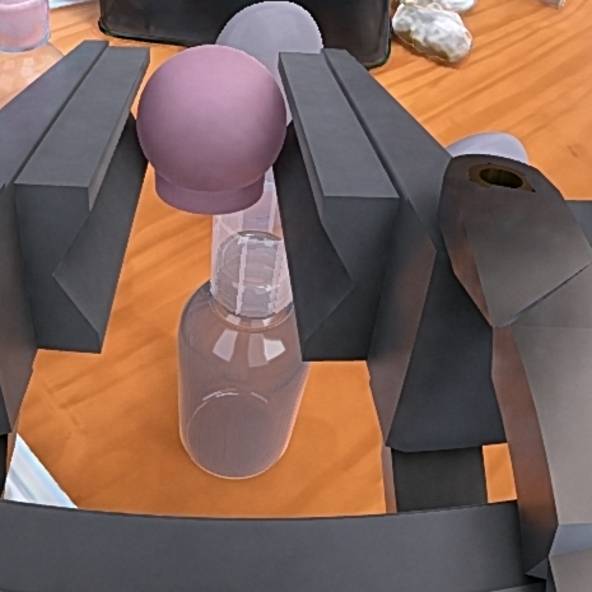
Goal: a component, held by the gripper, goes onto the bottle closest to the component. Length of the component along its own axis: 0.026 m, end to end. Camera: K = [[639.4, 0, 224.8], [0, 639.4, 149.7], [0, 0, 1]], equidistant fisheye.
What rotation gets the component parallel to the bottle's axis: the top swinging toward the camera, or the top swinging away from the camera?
Toward
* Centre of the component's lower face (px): [209, 187]
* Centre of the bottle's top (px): [261, 210]
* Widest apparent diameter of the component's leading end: 109 px
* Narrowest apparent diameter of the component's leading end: 53 px
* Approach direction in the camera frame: [-0.04, 0.78, 0.63]
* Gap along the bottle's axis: 5 mm
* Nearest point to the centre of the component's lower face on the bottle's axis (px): [263, 189]
